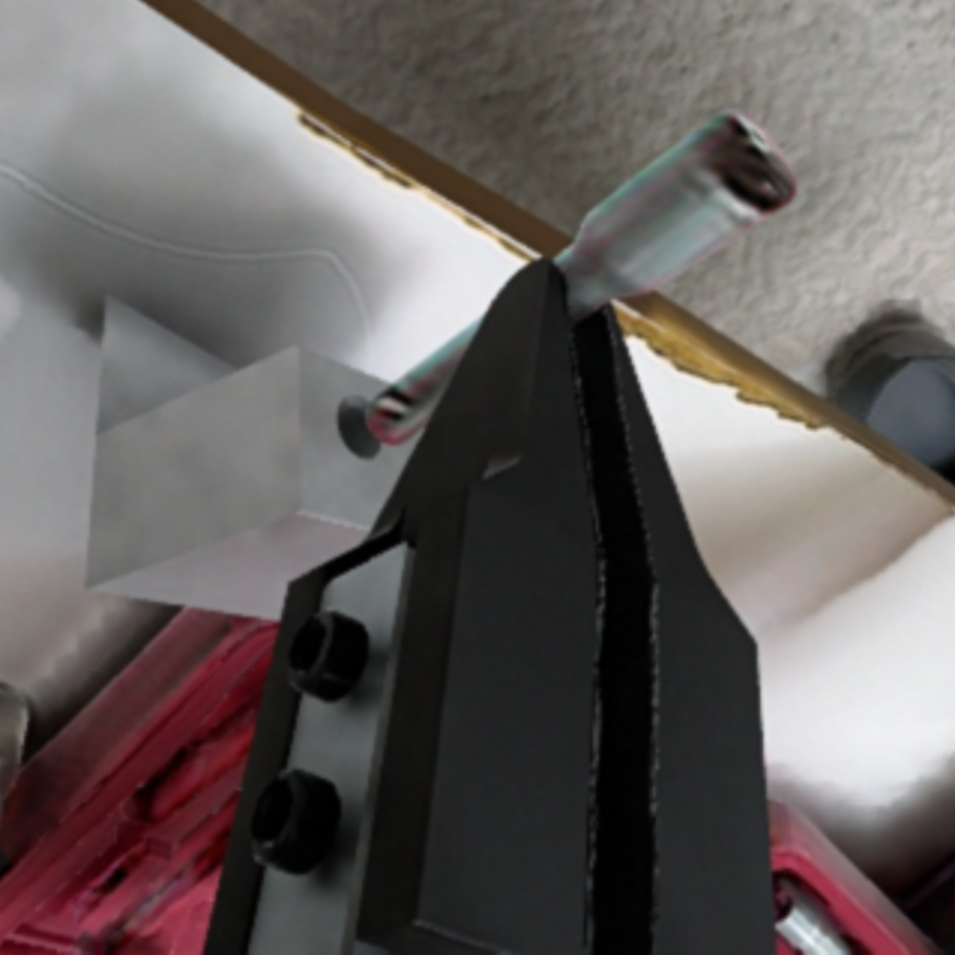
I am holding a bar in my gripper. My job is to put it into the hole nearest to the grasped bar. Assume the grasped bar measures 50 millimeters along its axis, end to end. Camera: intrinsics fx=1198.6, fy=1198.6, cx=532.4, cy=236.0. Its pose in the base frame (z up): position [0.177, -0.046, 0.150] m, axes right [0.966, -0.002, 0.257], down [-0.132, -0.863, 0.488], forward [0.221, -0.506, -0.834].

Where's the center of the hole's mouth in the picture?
(360, 426)
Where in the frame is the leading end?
(382, 424)
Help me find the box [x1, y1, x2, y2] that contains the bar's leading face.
[361, 400, 403, 449]
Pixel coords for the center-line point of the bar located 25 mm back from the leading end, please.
(559, 299)
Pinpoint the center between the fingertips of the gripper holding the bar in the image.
(555, 268)
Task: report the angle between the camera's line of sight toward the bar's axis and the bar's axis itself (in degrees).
52.9
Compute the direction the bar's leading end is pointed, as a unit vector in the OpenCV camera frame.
[-0.72, 0.54, 0.44]
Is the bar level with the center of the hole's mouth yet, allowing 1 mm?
No
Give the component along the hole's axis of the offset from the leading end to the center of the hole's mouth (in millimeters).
5.5
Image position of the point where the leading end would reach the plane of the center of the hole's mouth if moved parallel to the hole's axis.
(343, 440)
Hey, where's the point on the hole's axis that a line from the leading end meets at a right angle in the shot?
(399, 410)
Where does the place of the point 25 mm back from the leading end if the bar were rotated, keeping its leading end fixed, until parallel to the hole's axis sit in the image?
(584, 345)
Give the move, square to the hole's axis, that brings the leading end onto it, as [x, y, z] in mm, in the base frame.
[2.1, -0.8, -2.8]
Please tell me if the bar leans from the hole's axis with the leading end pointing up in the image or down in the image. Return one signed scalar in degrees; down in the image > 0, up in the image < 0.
11.2
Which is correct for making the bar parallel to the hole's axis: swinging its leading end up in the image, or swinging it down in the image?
Up
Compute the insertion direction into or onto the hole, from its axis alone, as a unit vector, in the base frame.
[-0.73, -0.54, -0.41]
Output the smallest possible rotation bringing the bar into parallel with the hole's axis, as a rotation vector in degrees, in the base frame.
[7, -3, -8]
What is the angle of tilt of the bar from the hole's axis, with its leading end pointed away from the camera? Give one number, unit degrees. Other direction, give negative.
1.1
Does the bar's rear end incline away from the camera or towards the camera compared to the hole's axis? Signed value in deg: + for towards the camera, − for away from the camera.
1.1
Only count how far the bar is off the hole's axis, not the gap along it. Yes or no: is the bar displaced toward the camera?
Yes
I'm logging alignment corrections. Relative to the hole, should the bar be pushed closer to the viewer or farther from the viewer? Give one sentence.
It should be pushed farther from the viewer.
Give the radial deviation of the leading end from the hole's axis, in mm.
3.6
